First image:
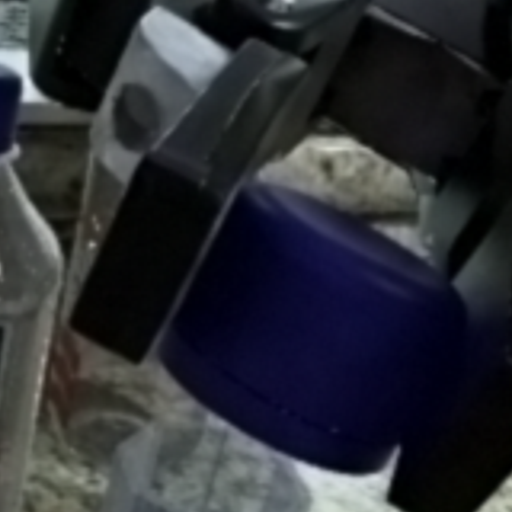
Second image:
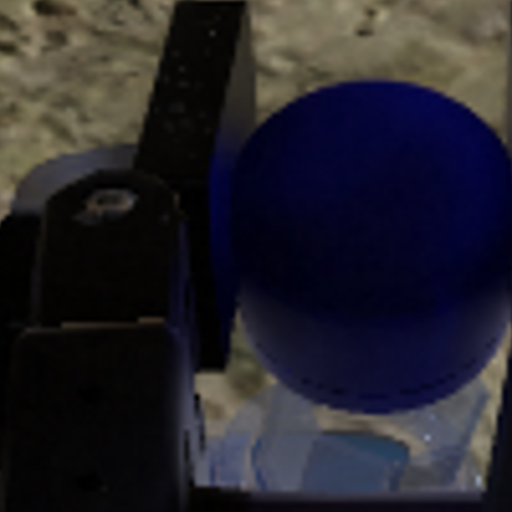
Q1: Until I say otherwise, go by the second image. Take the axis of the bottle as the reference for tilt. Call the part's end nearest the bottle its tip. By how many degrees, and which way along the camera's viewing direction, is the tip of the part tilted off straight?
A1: 11° away from the camera
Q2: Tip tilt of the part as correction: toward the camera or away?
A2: As correction, the tip should be tilted 11° toward the camera.
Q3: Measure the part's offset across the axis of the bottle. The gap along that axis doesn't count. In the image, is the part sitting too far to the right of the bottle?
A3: No
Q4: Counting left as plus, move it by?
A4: -4 mm
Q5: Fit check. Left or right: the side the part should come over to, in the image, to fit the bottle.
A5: Right
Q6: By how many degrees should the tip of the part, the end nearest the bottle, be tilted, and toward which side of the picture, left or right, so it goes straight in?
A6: 10° to the left
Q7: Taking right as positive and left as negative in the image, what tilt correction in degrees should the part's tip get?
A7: -10°
